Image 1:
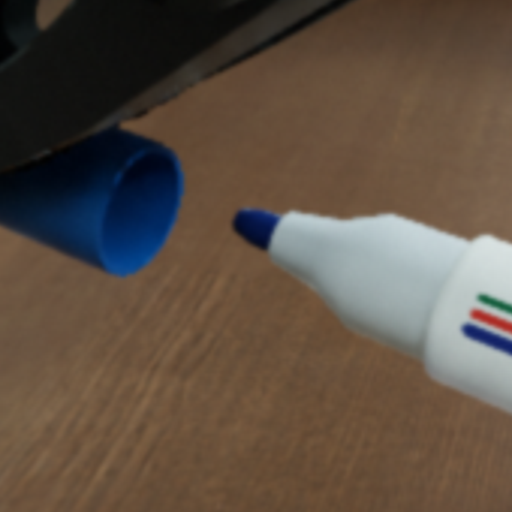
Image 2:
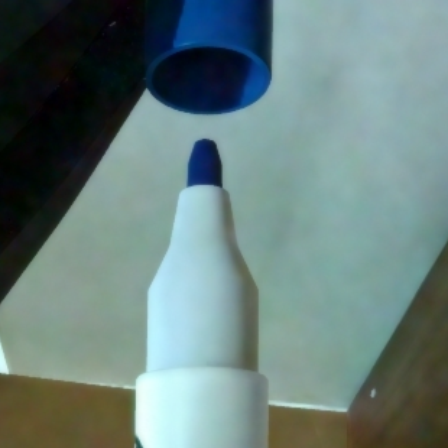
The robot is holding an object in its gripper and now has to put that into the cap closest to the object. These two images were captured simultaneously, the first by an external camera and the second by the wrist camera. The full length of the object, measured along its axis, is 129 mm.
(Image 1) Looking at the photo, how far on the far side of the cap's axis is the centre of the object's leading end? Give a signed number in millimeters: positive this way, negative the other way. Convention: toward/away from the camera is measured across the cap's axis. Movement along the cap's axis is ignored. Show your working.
Image 1: leading end at (234, 217), cap at (141, 210)
Image 2: leading end at (205, 138), cap at (207, 81)
Let g be the gap along the axis, d the offset away from image 1's camera, and s the offset downward in image 1
s ≈ -3.0 mm
In image 1 it looks 9.6 mm out along the axis: 0.85 g + 0.53 d + 0.01 s = 9.6
In image 2 it looks 5.6 mm out along the axis: 0.87 g - 0.39 d + 0.29 s = 5.6
Solving: g = 9.1 mm, d = 3.6 mm
Answer: 3.6
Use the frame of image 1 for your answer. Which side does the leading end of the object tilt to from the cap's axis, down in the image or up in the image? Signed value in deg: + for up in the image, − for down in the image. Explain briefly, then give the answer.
Leading end at (234, 217)
30 mm back along its center line: (481, 315)
If it were straight, that would be at (482, 313)
The difference has a component of 2.4 px down in the image
At about 10.06 px/mm, that's 2.4 / 10.06 = 0.2 mm
Its rear end leans asin(0.2 / 30) = 0° that way
Answer: 0
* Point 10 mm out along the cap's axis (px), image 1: (216, 240)
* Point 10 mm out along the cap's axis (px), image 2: (206, 165)
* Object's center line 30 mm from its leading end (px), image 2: (201, 400)
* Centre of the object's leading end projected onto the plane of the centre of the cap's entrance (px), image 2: (206, 57)
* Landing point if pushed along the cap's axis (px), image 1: (167, 192)
